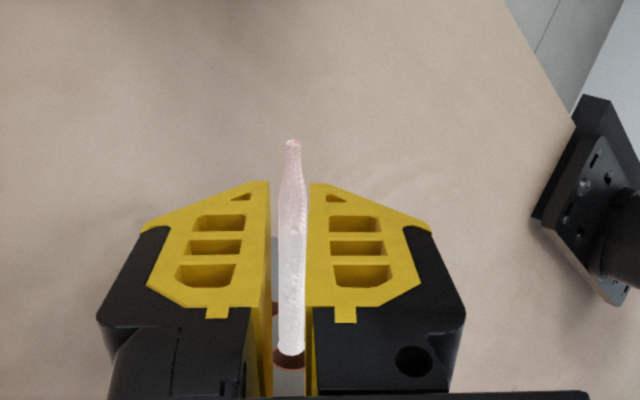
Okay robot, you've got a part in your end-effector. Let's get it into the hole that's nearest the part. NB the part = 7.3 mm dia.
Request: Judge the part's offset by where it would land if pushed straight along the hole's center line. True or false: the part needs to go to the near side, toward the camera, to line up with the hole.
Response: False
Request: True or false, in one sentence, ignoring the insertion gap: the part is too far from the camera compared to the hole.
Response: False, it is not too far from the camera.
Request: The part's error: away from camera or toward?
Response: Toward the camera.
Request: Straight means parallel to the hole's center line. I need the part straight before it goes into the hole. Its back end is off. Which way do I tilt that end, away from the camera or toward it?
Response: Away from the camera.
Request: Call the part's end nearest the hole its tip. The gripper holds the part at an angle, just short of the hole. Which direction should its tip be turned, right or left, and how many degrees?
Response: Left, 4 degrees
